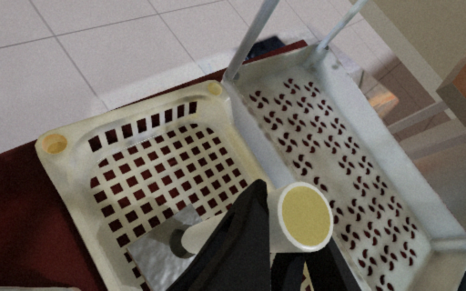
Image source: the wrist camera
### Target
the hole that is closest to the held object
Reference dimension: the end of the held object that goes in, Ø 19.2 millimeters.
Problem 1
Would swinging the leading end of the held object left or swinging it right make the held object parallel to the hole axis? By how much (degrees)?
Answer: 0 degrees
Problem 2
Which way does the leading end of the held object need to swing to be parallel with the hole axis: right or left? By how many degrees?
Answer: 0 degrees
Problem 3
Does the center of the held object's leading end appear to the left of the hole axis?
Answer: no
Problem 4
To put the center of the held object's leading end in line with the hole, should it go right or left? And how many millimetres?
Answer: left, 3.3 mm
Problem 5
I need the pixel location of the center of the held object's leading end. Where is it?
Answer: (190, 240)
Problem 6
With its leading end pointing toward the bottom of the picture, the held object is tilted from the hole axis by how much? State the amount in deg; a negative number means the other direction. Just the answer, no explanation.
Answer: 0
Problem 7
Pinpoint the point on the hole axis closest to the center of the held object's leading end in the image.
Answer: (186, 240)
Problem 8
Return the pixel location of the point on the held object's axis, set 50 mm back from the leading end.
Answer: (210, 235)
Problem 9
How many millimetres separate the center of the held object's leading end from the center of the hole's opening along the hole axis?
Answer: Can't tell exactly when looking along the axis: roughly 0 to 13 mm. A side view would help.
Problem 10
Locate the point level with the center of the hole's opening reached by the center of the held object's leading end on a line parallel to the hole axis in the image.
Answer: (189, 240)
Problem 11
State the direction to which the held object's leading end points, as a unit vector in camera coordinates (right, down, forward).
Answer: [-0.38, 0.38, 0.84]
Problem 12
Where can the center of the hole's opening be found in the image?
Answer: (185, 241)
